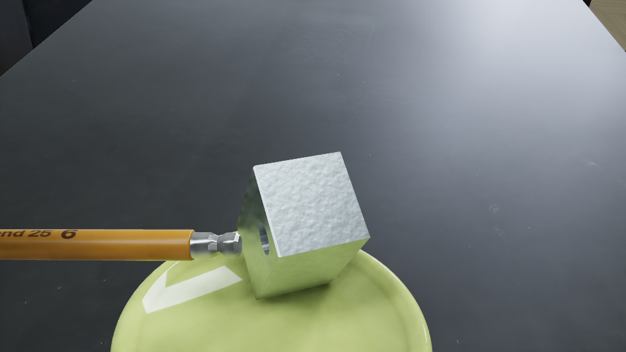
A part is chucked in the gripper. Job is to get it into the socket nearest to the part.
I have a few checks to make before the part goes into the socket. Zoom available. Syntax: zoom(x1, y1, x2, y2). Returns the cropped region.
zoom(160, 150, 330, 320)
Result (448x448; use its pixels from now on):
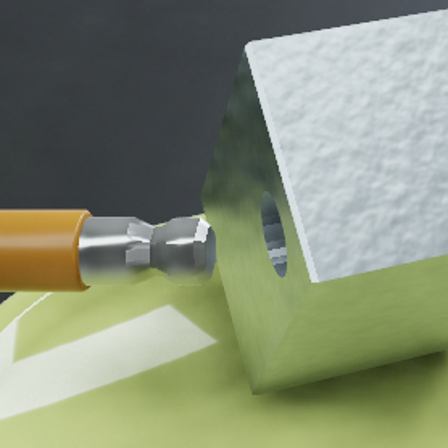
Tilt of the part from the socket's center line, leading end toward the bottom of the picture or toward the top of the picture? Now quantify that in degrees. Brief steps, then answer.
Leading end at [211, 251]
10 mm back along its center line: [105, 250]
If it were straight, that would be at [103, 274]
The difference has a component of 22.8 px toward the top of the picture
At about 10.99 px/mm, that's 22.8 / 10.99 = 2.1 mm
Its tail end leans asin(2.1 / 10) = 12° that way, so its leading end points toward the bottom of the picture
Answer: Down, 12 degrees
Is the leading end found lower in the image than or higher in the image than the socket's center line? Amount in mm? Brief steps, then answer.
Leading end at [211, 251], socket at [273, 234]
Gap along the axis ≈ 5.9 mm
Pushed straight in, it lands at [273, 238]
Its miss has a component of 4.2 px toward the bottom of the picture
Scale that way ≈ 10.77 px/mm
Offset = 4.2 / 10.77 = 0.4 mm
Answer: Lower, 0.4 mm
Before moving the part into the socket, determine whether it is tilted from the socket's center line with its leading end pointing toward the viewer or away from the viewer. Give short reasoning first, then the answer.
If it were straight, the part would be seen about 79° from end-on
It's seen about 102° from end-on
Its tail end leans 102 - 79 = 23° away from the viewer, so its leading end points toward the viewer
Answer: Toward
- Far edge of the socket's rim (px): [264, 236]
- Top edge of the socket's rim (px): [265, 191]
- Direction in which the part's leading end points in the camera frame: [1.00, 0.00, -0.09]
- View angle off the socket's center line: 77 degrees
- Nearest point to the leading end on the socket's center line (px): [211, 247]
